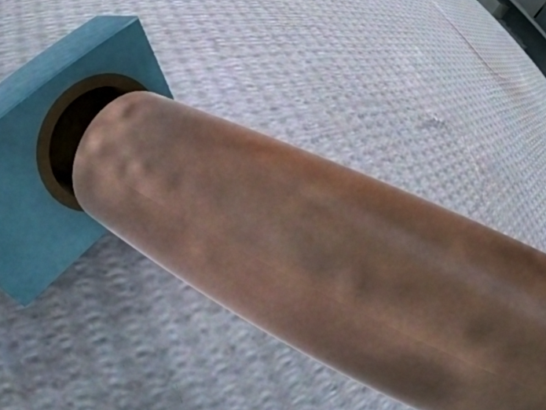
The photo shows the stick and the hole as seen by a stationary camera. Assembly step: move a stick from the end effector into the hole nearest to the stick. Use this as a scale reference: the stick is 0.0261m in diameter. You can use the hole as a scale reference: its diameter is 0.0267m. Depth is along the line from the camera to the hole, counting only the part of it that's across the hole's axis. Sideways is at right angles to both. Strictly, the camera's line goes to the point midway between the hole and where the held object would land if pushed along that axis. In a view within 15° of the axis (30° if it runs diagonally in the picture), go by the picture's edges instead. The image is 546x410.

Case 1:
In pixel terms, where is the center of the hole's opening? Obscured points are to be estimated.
[104, 145]

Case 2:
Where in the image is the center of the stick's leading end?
[126, 157]

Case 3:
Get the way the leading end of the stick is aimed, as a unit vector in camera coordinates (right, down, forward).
[-0.78, -0.35, 0.52]

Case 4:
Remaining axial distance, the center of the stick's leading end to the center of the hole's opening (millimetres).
13.6 mm

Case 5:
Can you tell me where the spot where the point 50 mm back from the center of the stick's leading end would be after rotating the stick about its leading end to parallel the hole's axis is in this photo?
[380, 295]

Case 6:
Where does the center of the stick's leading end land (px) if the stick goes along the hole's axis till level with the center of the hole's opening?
[93, 137]

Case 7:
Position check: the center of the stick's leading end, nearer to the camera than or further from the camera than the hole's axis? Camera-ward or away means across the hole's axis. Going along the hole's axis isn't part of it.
nearer

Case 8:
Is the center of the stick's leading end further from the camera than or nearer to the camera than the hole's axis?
nearer

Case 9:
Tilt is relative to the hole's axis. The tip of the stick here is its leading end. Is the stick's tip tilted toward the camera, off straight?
Yes.

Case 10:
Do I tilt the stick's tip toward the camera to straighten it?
No.
